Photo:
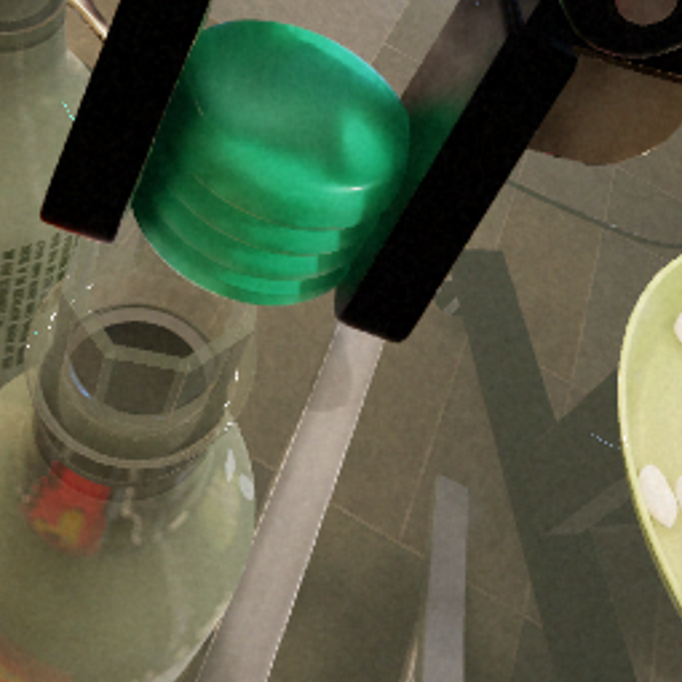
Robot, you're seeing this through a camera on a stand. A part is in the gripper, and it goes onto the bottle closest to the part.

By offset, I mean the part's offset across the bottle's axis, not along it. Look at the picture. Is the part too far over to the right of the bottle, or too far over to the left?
right
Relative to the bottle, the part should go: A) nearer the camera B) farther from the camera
A
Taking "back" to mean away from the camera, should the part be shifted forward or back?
forward
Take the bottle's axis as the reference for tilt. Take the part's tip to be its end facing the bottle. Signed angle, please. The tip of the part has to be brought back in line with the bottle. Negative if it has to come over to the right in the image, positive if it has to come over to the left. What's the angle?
-5°
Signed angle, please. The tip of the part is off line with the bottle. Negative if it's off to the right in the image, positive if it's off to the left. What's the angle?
5°
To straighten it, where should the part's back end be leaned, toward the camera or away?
It should be leaned toward the camera.
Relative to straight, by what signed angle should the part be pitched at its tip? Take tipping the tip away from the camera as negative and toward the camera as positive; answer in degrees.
-8°
